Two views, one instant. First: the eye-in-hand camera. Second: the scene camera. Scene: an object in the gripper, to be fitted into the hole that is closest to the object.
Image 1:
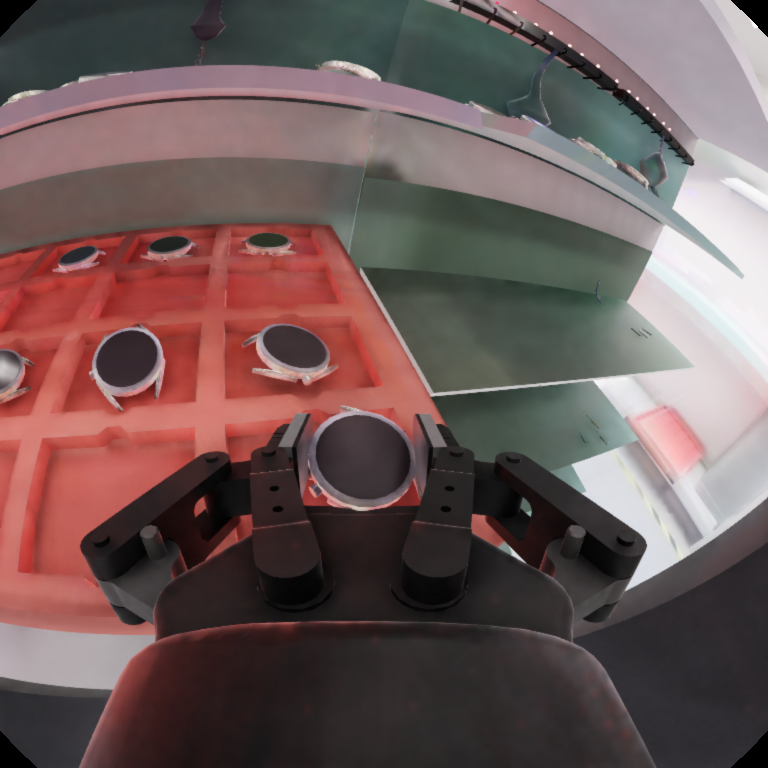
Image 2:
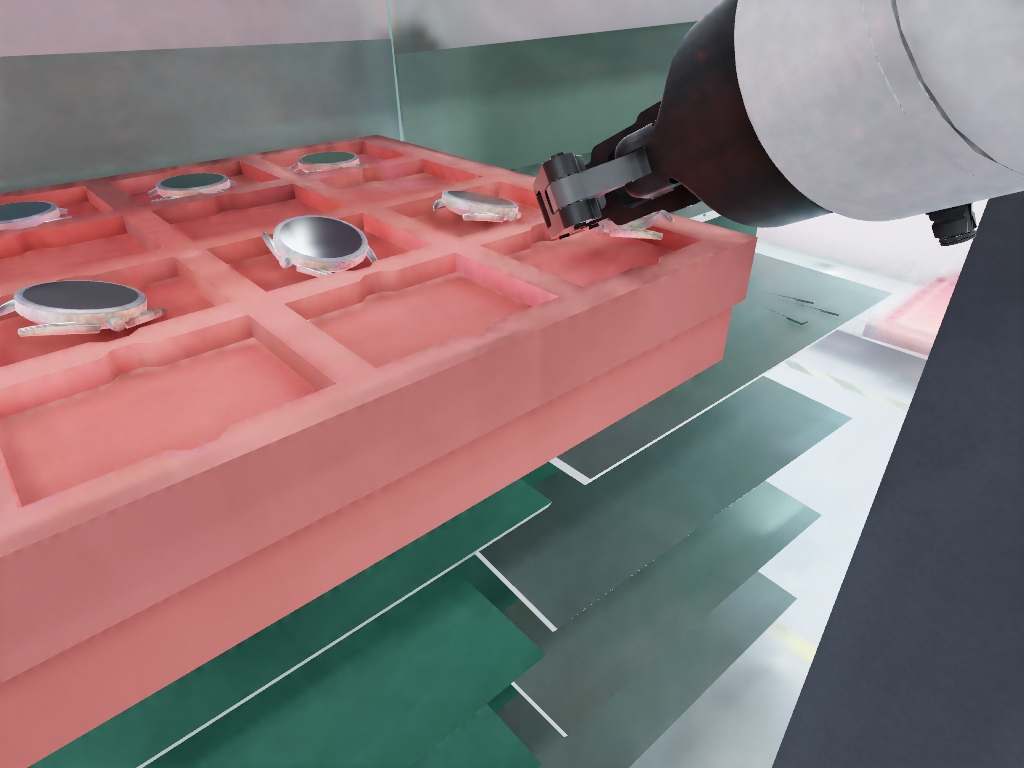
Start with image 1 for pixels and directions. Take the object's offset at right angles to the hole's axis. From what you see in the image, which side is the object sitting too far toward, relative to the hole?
The right
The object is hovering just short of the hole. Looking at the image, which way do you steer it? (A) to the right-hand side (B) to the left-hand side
B
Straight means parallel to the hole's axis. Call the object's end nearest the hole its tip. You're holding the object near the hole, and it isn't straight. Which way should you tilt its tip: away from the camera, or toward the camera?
toward
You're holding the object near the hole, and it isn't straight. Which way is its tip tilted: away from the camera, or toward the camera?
away
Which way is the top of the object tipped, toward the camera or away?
toward
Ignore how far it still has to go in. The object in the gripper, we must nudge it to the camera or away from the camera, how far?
To the camera, 3.3 mm.
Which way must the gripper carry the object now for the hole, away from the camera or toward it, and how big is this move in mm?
Toward the camera, 3.3 mm.
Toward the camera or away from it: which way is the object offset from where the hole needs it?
Away
